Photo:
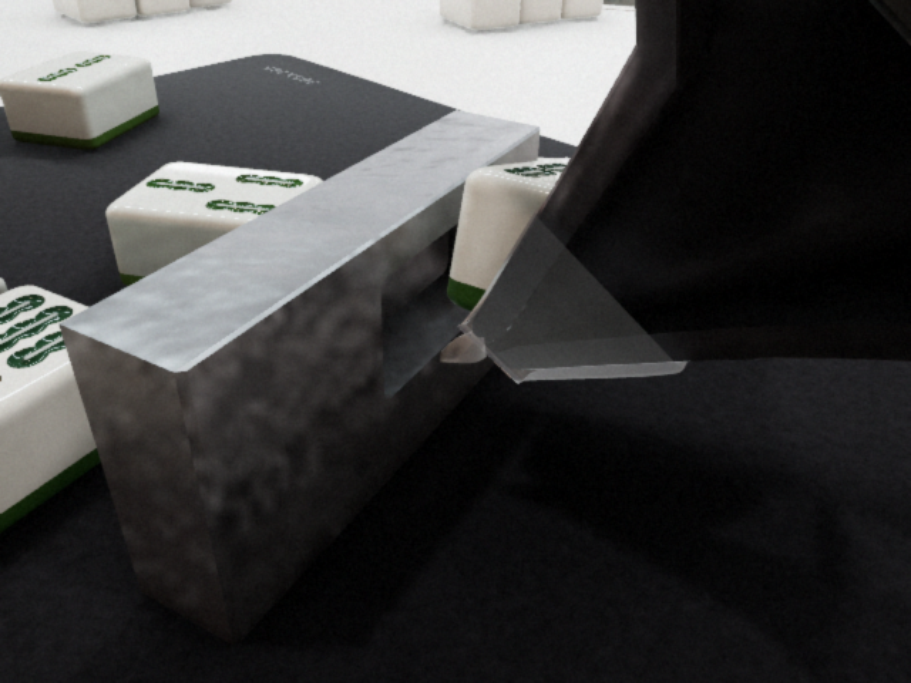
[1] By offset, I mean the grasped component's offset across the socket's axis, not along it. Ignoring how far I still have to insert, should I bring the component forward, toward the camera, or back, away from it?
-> I should bring it forward.

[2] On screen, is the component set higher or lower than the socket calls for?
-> higher

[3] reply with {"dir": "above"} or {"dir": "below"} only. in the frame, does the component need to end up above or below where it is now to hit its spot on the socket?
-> {"dir": "below"}

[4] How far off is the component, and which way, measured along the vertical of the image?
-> 13.3 mm toward the top

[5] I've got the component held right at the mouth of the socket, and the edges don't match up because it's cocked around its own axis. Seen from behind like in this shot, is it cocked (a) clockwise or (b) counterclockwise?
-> a

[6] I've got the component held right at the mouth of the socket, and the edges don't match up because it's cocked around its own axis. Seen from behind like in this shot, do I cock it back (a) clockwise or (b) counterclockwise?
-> b
